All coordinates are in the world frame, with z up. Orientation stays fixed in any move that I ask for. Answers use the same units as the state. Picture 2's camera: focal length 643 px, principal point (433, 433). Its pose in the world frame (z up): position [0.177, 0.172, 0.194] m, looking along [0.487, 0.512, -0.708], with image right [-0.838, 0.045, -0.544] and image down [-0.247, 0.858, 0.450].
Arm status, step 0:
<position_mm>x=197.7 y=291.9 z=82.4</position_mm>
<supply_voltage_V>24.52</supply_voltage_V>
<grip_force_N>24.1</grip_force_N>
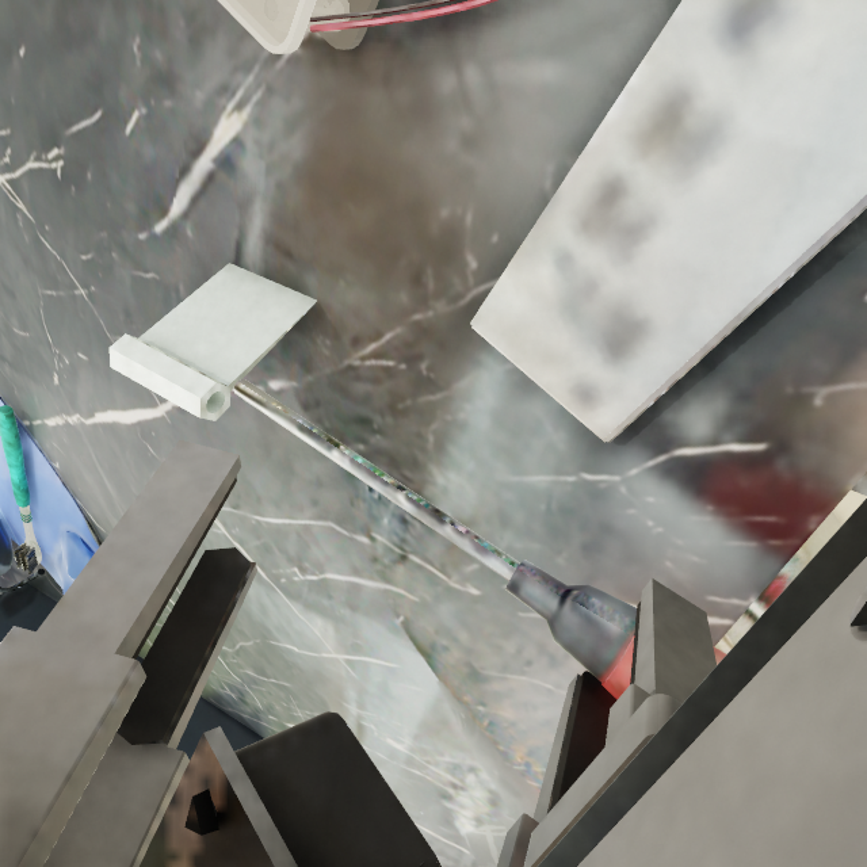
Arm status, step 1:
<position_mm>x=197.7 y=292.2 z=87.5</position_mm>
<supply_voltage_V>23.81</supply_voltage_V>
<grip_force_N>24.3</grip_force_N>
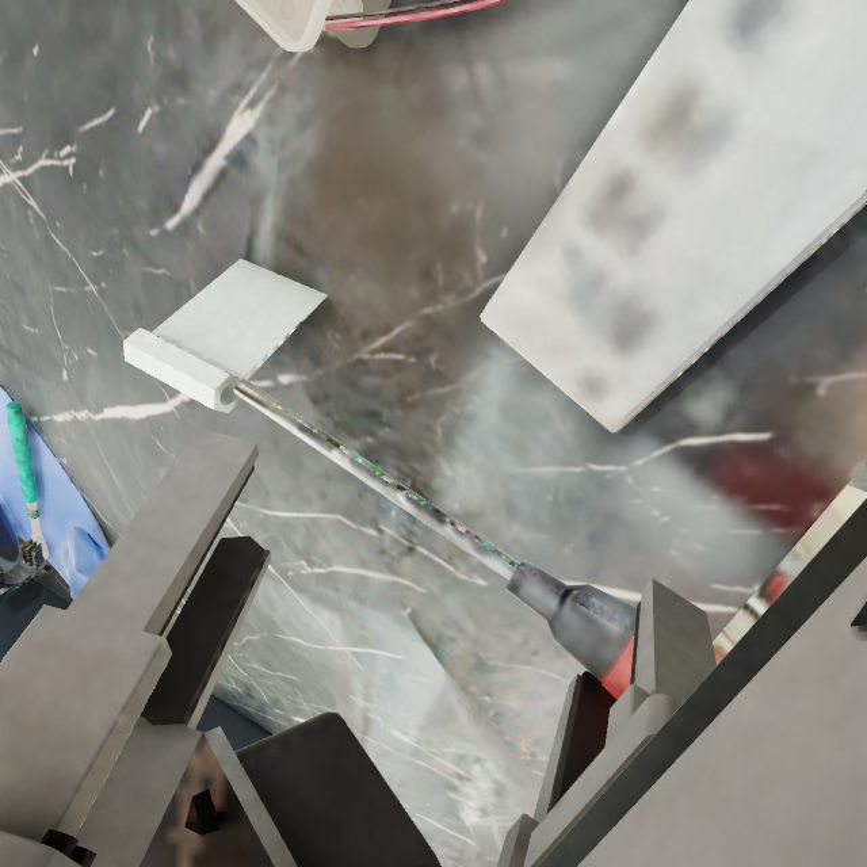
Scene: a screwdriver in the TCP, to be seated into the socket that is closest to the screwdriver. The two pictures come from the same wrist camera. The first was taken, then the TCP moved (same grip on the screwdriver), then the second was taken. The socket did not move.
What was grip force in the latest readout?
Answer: 24.3 N
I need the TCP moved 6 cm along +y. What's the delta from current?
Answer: x=0.0 y=60.0 z=0.0
